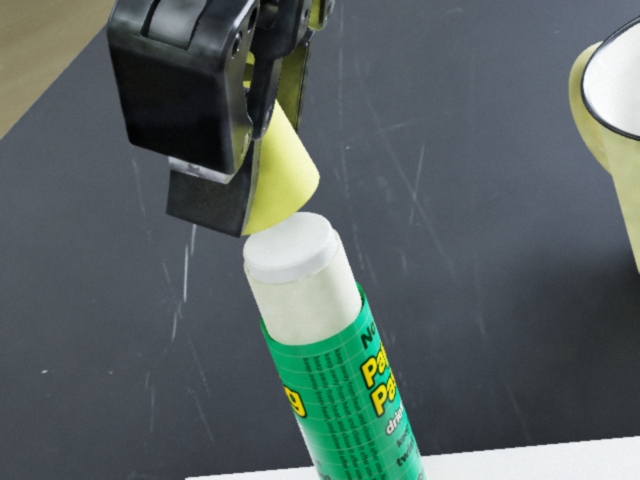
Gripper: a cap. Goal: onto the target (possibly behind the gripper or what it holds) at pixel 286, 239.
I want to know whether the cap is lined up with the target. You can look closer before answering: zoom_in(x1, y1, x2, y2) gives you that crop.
zoom_in(140, 90, 370, 320)
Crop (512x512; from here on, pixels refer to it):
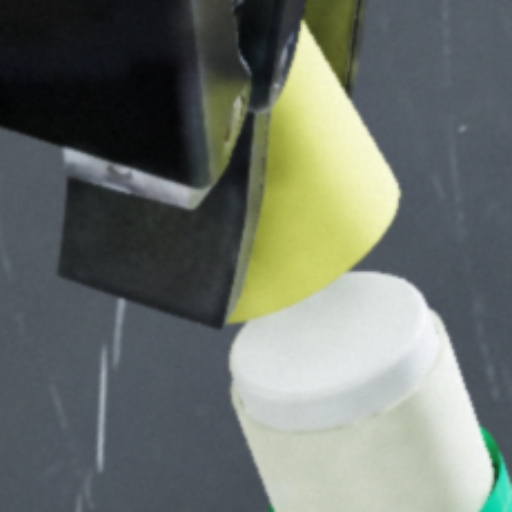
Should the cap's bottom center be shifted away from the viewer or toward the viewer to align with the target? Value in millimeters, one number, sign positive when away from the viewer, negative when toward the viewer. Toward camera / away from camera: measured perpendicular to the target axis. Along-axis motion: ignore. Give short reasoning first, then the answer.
Bottom at (287, 242), target at (326, 331)
Gap along the axis ≈ 7.0 mm
Pushed straight on, it lands at (304, 289)
Its miss has a component of 47.5 px away from the viewer
Scale that way ≈ 4.48 px/mm
Offset = 47.5 / 4.48 = 10.6 mm
Final answer: -10.6
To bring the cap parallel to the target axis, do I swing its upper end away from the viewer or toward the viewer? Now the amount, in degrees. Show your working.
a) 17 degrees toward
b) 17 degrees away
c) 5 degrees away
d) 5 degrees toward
If it were straight, the cap would be seen about 58° from end-on
It's seen about 63° from end-on
Its upper end leans 63 - 58 = 5° away from the viewer, so its bottom points toward the viewer
Final answer: d
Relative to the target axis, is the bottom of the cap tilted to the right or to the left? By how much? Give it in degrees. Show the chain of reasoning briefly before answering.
Bottom at (287, 242)
10 mm back along its center line: (249, 178)
If it were straight, that would be at (262, 176)
The difference has a component of 13.7 px to the left
At about 8.37 px/mm, that's 13.7 / 8.37 = 1.6 mm
Its upper end leans asin(1.6 / 10) = 9° that way, so its bottom points to the right
Final answer: Right, 9 degrees
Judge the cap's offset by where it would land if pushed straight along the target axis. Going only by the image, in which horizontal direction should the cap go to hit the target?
Rightward
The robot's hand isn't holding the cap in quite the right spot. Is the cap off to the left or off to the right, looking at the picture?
It's off to the left.
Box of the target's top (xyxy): [228, 268, 425, 397]
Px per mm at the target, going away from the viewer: 4.6
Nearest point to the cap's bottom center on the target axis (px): (309, 285)
